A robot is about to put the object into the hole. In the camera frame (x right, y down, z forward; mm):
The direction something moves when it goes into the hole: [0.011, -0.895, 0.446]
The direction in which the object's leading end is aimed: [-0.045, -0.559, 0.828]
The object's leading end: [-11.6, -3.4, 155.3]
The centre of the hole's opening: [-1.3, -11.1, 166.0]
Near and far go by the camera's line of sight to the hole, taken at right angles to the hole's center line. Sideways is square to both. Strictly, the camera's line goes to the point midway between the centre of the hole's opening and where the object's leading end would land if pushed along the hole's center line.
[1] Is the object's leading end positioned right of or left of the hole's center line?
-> Left
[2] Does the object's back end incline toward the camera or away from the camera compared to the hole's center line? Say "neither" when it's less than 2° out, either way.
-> Toward
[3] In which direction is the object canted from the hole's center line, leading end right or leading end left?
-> Left
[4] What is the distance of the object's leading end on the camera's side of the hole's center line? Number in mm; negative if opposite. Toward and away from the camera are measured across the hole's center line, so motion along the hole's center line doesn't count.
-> 5.6
